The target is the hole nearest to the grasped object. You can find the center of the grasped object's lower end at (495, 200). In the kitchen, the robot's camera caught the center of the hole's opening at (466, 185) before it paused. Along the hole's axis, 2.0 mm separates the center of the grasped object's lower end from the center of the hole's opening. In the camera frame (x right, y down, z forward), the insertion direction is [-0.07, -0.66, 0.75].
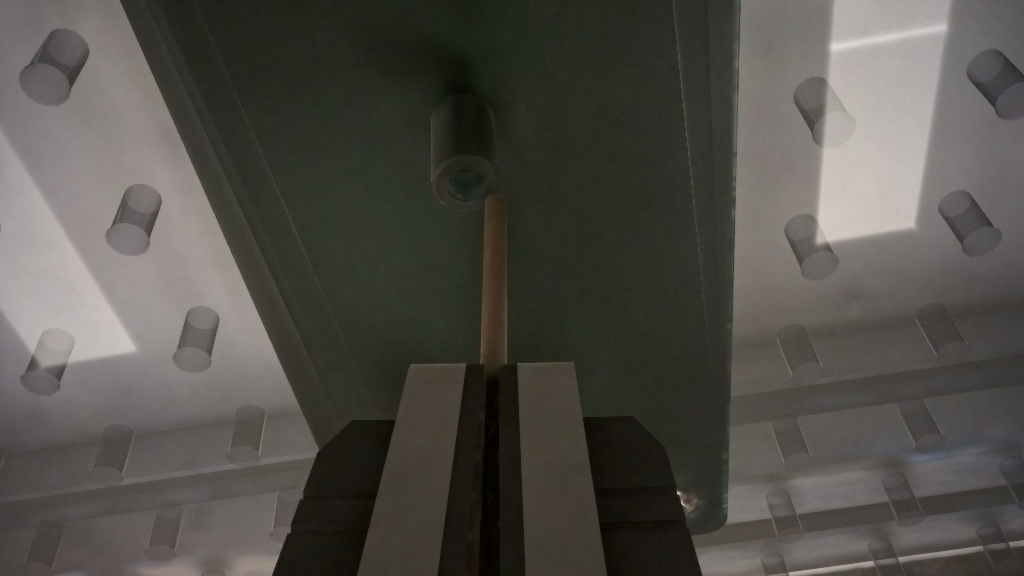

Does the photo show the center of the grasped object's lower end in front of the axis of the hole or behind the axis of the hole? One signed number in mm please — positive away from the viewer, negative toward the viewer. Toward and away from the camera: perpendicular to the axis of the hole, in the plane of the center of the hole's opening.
1

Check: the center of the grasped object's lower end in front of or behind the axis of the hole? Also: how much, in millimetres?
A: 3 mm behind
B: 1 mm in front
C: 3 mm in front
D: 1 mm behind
D

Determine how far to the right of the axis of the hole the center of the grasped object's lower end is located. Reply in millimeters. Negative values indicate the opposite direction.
3

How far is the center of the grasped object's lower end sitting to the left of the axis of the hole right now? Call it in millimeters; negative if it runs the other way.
-3

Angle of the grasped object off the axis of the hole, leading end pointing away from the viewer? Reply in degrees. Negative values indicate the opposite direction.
-1

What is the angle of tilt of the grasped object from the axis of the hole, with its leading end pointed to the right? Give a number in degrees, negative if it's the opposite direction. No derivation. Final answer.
4

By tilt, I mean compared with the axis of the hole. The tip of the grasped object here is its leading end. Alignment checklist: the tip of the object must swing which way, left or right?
left
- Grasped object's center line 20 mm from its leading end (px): (494, 323)
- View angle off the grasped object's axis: 37°
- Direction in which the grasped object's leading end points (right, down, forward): [0.00, -0.67, 0.74]
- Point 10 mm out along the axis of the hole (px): (469, 239)
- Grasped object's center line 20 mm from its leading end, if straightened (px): (507, 320)
